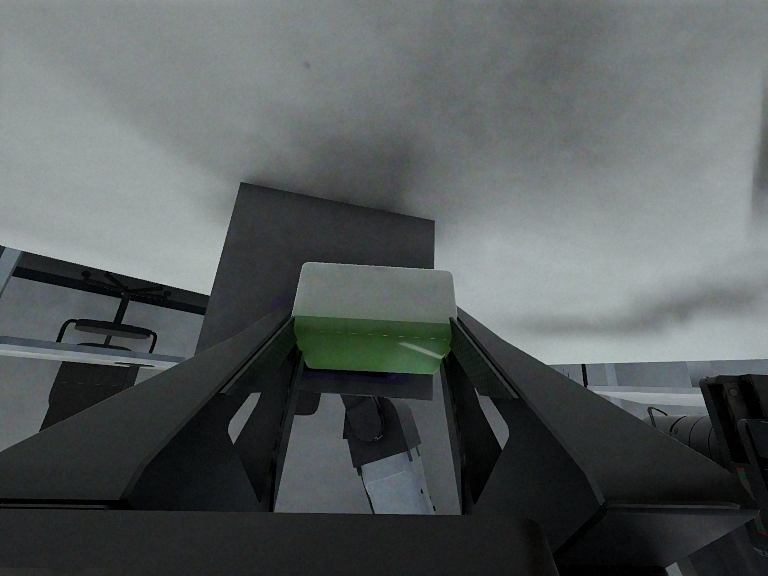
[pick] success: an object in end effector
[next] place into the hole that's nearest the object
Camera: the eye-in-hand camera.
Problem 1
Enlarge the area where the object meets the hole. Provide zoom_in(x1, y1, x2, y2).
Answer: zoom_in(190, 220, 460, 490)
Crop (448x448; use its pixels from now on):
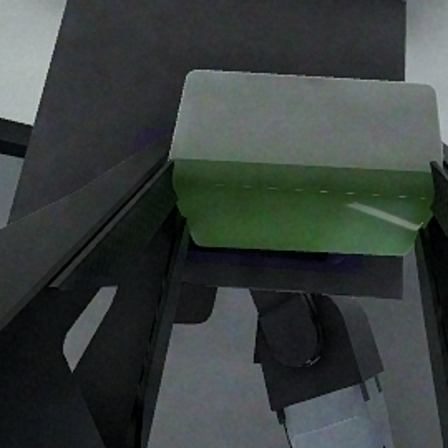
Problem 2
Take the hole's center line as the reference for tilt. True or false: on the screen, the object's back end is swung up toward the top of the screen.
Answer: True
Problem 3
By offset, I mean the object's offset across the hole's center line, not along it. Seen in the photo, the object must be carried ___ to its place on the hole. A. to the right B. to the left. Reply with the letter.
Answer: B
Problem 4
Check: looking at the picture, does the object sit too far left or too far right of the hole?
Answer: Too far right
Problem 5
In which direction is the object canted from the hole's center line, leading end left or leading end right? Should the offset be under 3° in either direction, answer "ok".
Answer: right
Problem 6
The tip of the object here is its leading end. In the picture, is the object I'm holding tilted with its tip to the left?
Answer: No
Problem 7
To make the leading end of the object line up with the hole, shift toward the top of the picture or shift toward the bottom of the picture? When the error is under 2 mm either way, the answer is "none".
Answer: none
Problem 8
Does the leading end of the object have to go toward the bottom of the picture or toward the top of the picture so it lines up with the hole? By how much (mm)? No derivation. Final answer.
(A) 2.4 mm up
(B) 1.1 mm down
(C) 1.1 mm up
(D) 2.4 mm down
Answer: C
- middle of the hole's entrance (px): (251, 201)
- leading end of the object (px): (304, 202)
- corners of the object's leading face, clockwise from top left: (209, 151), (402, 162), (408, 258), (193, 247)
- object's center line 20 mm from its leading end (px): (307, 167)
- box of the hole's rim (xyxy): [136, 138, 350, 263]
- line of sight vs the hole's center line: 11°
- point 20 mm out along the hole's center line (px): (261, 188)
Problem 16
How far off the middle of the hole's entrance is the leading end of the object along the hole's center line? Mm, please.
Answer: Can't tell exactly when looking along the axis: roughly 2 to 17 mm. A side view would settle it.
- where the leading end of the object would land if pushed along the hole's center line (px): (297, 207)
